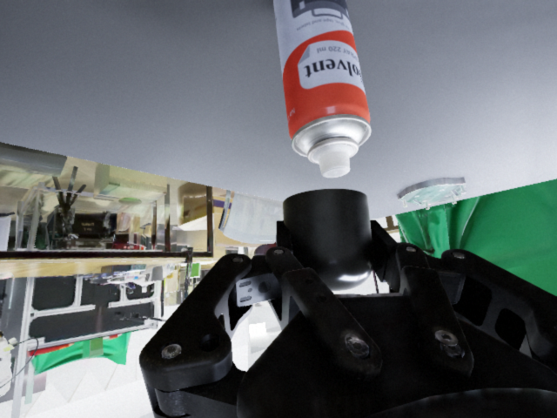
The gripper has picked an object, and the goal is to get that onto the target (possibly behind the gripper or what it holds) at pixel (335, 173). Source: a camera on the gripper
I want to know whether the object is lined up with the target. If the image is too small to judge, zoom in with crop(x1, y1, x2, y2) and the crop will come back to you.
crop(250, 100, 450, 300)
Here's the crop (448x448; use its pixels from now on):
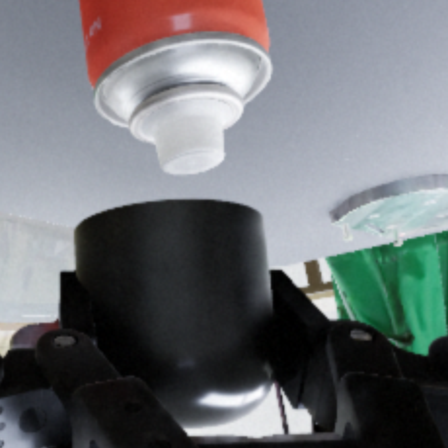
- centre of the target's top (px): [192, 164]
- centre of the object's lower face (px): [166, 229]
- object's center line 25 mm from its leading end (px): [172, 318]
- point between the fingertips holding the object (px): [165, 296]
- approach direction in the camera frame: [-0.10, -0.96, 0.25]
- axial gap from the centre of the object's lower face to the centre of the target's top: 1.66 cm
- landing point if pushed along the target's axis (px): [158, 173]
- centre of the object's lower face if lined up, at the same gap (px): [201, 221]
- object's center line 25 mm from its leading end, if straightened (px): [179, 318]
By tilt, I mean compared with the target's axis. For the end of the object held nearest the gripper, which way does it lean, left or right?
left
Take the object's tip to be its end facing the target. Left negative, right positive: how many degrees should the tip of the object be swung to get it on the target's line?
-4°
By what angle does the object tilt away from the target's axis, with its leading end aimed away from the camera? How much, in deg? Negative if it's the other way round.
2
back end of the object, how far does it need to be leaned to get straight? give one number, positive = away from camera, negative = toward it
+2°
